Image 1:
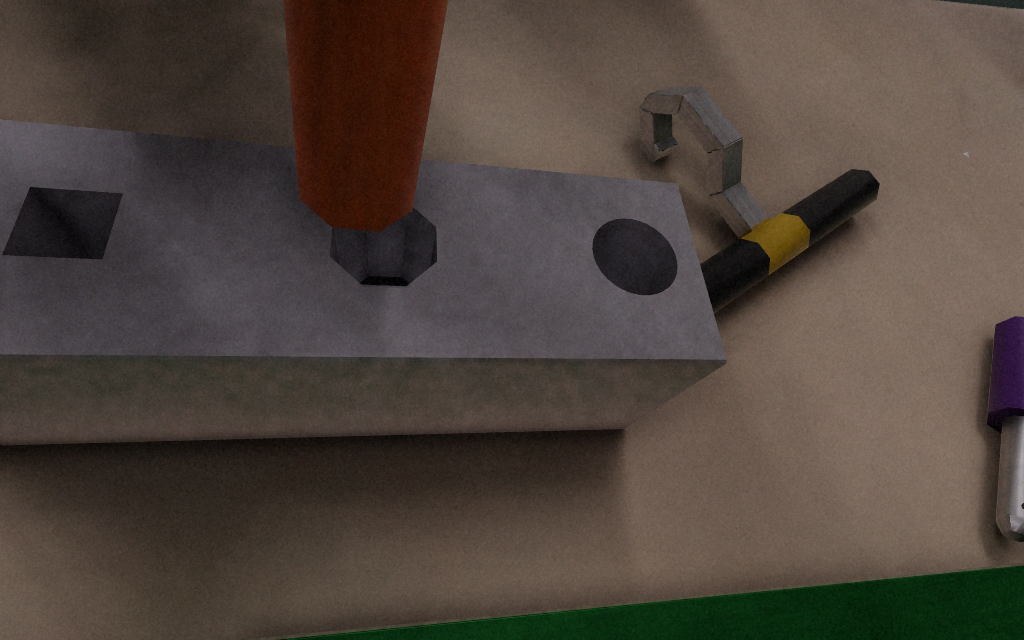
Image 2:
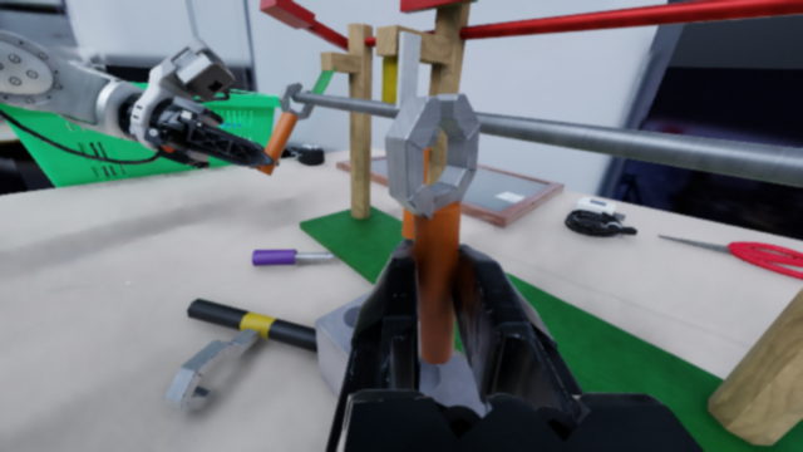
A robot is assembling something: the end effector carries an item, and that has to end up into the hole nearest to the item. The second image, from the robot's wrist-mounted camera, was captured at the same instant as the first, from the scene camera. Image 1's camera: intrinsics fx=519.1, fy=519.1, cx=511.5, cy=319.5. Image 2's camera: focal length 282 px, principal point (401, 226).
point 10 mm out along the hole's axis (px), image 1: (385, 204)
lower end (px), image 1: (358, 190)
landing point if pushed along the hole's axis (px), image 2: (431, 374)
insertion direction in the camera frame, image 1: [-0.22, 0.44, 0.87]
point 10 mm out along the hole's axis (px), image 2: (423, 358)
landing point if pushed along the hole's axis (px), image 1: (362, 254)
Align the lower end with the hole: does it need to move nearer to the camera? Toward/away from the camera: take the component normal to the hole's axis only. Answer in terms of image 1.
no
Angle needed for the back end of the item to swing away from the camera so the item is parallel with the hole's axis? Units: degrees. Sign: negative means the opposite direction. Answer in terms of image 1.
-5
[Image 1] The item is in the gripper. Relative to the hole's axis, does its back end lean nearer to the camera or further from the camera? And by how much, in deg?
5° further
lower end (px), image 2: (435, 349)
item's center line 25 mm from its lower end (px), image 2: (435, 305)
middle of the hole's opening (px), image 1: (385, 241)
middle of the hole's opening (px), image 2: (421, 373)
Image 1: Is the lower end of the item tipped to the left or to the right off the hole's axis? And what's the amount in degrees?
4° left
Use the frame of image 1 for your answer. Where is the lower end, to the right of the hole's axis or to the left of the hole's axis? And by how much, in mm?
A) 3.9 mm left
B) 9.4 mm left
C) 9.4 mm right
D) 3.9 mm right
A
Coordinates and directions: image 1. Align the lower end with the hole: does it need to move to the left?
no
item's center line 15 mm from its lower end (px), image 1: (362, 99)
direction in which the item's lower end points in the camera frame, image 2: [0.05, 0.89, 0.45]
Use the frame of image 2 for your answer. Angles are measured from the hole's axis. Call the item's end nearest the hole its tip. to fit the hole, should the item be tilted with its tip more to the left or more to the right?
left
